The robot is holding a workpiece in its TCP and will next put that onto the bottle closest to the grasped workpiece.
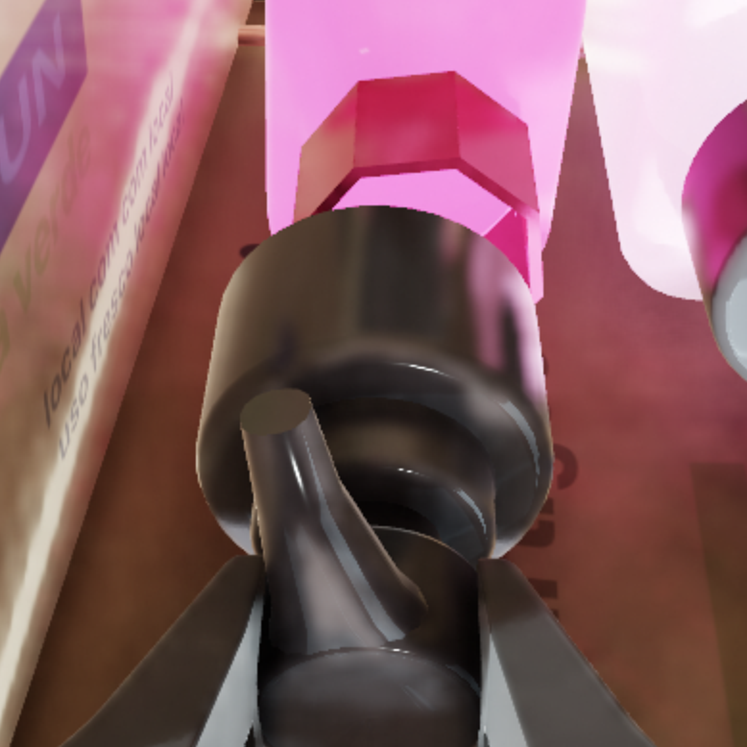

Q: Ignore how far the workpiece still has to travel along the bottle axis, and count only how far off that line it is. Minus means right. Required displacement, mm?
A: -4.6 mm
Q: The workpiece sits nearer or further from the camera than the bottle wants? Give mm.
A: Further, 3.5 mm.
